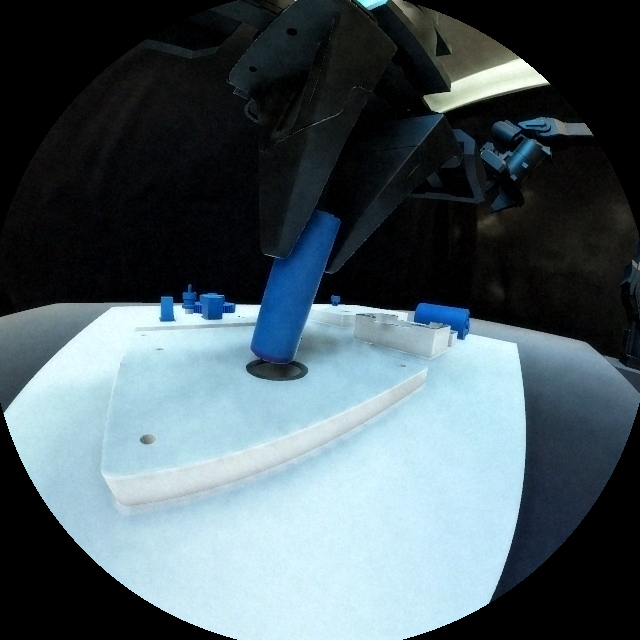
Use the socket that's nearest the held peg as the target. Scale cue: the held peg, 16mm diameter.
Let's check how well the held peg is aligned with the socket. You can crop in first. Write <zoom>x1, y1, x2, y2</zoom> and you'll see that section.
<zoom>170, 190, 420, 440</zoom>
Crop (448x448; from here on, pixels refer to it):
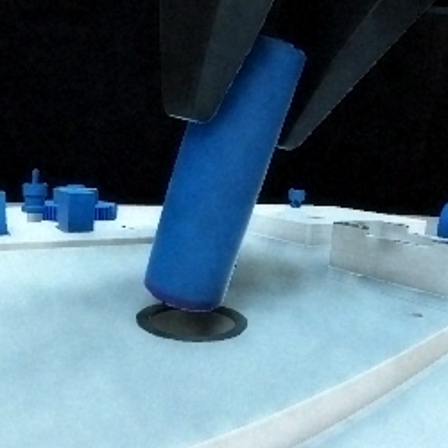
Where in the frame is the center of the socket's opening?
(192, 319)
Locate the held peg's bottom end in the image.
(182, 291)
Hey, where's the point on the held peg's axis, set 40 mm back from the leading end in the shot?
(247, 89)
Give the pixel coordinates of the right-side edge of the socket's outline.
(236, 320)
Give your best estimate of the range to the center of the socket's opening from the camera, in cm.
8.0 cm
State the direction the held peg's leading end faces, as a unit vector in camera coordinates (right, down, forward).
[-0.32, 0.92, 0.24]
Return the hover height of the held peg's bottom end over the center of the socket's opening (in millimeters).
5.1 mm
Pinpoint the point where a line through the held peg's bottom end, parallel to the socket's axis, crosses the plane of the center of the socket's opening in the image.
(182, 315)
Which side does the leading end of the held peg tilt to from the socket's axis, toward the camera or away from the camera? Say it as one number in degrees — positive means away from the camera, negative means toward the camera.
9
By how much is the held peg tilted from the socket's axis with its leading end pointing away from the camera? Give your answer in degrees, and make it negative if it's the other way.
9
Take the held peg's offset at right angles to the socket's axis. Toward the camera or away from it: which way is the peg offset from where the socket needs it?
Away
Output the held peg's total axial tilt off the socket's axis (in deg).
16°
